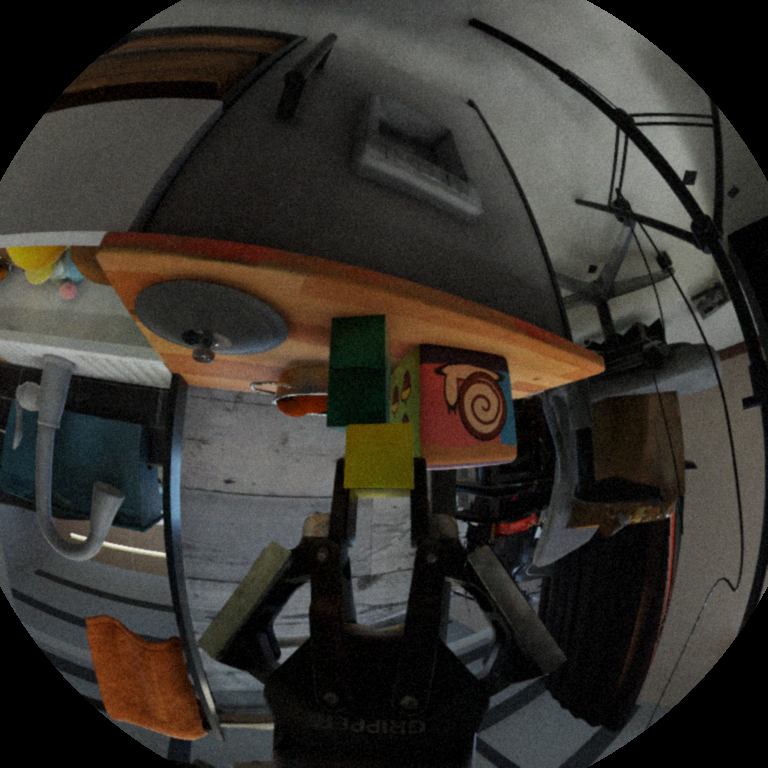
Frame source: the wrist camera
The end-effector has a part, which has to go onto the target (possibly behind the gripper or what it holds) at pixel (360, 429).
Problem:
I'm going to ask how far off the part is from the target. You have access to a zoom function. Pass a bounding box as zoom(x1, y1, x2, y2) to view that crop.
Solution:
zoom(310, 340, 510, 540)
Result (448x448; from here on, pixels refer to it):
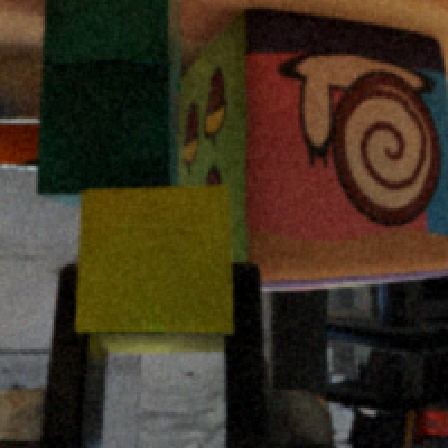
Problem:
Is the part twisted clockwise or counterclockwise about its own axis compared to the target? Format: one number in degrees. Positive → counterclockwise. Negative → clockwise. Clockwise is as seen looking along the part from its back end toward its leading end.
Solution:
2
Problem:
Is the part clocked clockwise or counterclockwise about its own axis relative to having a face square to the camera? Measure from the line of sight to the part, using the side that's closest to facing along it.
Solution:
Counterclockwise
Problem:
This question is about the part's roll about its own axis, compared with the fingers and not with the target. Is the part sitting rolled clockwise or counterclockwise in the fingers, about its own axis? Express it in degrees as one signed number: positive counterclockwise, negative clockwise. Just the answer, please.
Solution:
2
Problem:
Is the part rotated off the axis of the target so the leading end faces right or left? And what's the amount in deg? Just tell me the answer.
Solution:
Right, 1°
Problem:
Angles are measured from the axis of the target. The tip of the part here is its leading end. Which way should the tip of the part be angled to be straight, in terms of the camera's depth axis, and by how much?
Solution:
Toward the camera, 13°
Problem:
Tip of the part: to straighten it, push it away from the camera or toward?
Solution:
Toward
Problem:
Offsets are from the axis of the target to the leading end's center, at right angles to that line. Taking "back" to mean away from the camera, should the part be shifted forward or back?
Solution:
back
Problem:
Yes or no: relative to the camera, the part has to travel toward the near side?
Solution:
No
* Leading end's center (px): (162, 211)
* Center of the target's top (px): (112, 201)
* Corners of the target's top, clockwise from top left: (35, 193), (170, 193), (178, 207), (65, 207)
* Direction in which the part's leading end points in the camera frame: [0.00, -0.88, 0.48]
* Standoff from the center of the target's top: 3.8 mm
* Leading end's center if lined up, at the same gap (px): (112, 217)
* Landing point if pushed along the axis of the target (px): (162, 194)
